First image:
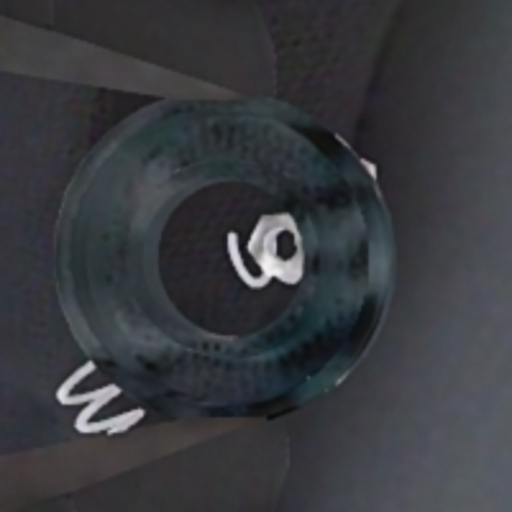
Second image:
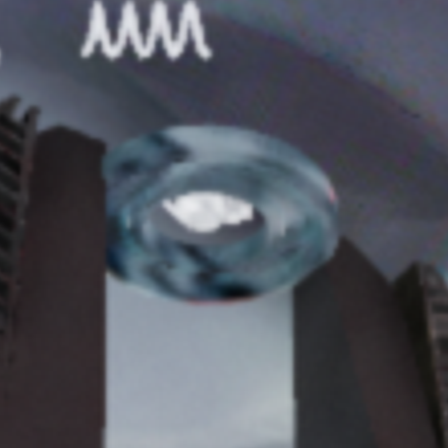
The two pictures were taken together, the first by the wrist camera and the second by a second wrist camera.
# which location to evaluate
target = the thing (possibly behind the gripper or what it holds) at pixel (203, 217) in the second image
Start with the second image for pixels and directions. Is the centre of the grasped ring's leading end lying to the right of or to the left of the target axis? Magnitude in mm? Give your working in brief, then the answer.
Leading end at (207, 210), target at (203, 217)
Gap along the axis ≈ 2.7 mm
Pushed straight on, it lands at (207, 198)
Its miss has a component of 3.8 px to the right
Scale that way ≈ 5.28 px/mm
Offset = 3.8 / 5.28 = 0.7 mm
=> Right, 0.7 mm
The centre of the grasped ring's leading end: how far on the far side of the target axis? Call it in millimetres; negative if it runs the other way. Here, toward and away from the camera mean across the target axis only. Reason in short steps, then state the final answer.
The second image: leading end at (207, 210), target at (203, 217)
The first image: leading end at (236, 259), target at (280, 243)
Let g be the gap along the axis, d the offset away from the second image's camera, and s the offset to the right in the second image
s ≈ 0.7 mm
In the second image it looks -1.4 mm out along the axis: 0.8 g + 0.6 d = -1.4
In the first image it looks 6.0 mm out along the axis: 0.33 g - 0.79 d + 0.52 s = 6.0
Solving: g = 2.7 mm, d = -6.0 mm
=> -6.0
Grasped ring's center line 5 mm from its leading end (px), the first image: (222, 258)
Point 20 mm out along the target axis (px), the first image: (226, 240)
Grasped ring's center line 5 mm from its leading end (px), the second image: (206, 232)
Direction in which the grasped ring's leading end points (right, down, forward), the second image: [0.04, -0.72, 0.69]
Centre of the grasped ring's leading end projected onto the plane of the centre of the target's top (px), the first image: (243, 259)
